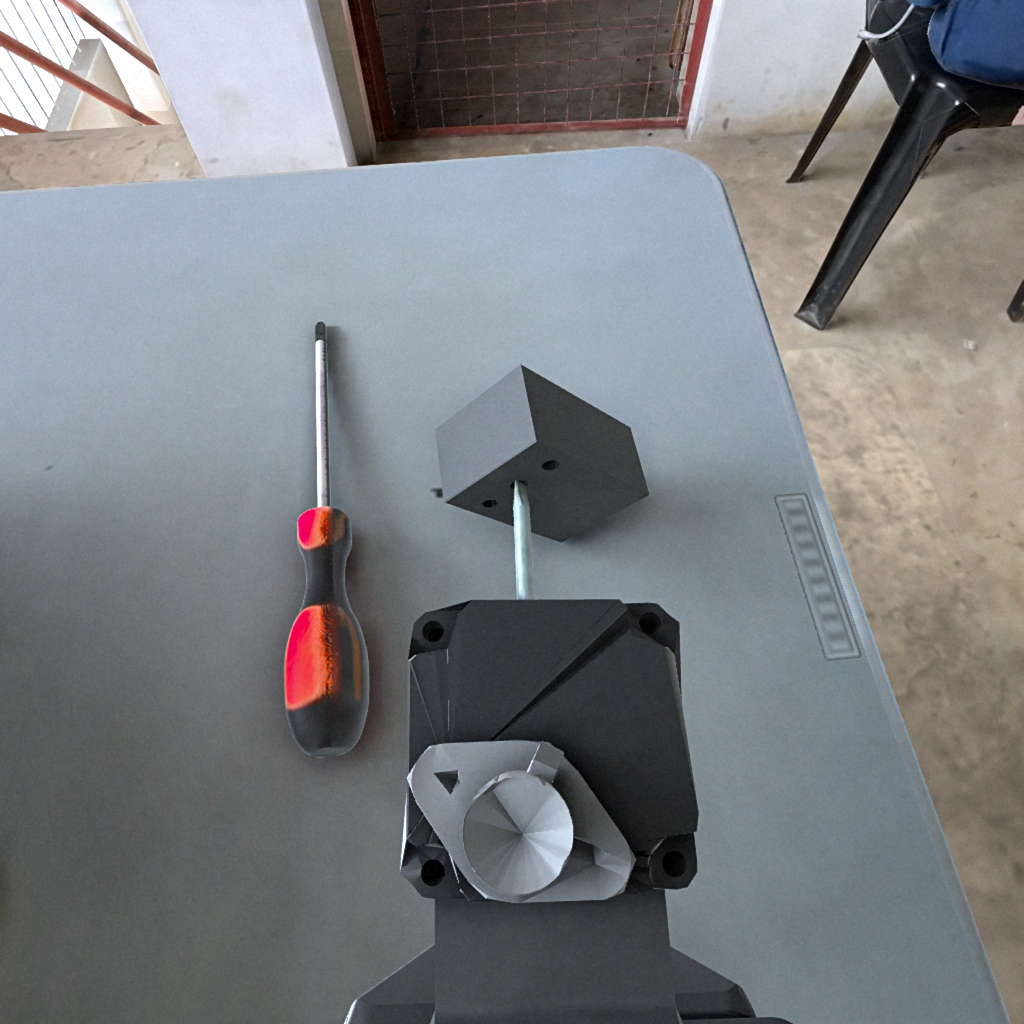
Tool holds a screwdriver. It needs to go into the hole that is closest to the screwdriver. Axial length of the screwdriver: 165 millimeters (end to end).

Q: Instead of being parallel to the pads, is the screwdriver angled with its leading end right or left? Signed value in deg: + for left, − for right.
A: 0

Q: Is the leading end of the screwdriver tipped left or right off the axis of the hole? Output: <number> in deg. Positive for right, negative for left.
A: +6

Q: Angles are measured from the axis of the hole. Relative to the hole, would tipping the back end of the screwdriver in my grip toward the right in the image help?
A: Yes

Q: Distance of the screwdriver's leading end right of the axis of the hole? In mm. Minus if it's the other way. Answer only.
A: +1

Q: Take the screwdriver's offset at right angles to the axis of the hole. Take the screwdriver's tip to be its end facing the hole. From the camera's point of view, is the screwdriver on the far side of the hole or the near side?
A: The near side

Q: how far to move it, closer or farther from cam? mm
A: farther, 5 mm

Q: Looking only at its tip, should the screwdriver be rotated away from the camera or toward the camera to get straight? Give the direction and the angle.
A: Toward the camera, 11°

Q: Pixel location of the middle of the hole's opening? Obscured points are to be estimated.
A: [519, 485]

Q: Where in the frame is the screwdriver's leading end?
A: [520, 483]

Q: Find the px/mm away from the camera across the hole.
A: 1.3

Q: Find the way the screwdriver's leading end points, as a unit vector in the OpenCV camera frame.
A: [-0.03, -0.78, 0.62]

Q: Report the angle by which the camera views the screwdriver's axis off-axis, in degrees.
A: 49°

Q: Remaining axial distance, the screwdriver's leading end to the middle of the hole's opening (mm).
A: 2 mm

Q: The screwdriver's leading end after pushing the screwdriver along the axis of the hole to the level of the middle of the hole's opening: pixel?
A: [519, 478]
